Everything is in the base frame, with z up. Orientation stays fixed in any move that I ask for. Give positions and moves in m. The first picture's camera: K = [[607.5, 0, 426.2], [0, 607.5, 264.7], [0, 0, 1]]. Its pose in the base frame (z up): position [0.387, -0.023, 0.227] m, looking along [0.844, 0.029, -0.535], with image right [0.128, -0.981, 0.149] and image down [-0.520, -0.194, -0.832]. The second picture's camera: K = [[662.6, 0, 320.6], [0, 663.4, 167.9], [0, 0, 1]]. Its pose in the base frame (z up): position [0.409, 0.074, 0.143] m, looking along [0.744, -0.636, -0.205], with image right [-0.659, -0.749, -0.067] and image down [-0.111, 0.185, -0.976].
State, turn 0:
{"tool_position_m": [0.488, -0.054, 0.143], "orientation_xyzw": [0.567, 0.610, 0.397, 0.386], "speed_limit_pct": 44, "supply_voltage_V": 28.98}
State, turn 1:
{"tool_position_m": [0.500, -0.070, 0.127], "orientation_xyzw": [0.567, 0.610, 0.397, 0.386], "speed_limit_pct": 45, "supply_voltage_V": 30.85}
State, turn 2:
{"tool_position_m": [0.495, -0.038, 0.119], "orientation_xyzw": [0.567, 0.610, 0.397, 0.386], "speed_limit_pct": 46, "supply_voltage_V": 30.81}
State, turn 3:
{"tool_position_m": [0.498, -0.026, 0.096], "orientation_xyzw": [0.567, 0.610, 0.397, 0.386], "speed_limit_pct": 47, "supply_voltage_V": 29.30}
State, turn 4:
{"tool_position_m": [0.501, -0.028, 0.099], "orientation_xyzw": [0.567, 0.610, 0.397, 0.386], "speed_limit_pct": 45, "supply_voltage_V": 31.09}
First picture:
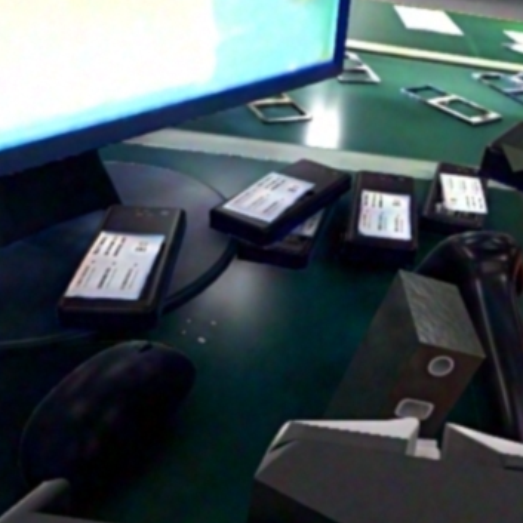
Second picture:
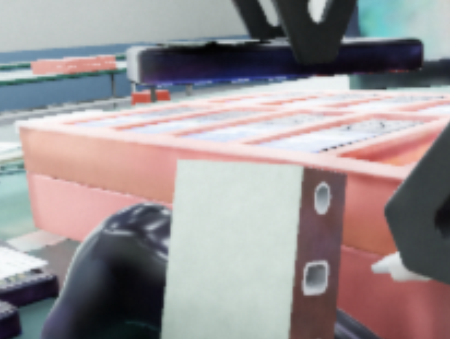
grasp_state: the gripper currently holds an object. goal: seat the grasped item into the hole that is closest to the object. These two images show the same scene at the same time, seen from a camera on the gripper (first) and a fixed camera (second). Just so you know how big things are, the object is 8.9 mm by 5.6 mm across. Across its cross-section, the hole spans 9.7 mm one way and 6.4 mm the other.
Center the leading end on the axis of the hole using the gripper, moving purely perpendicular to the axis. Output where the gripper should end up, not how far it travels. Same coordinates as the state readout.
[0.501, -0.029, 0.093]
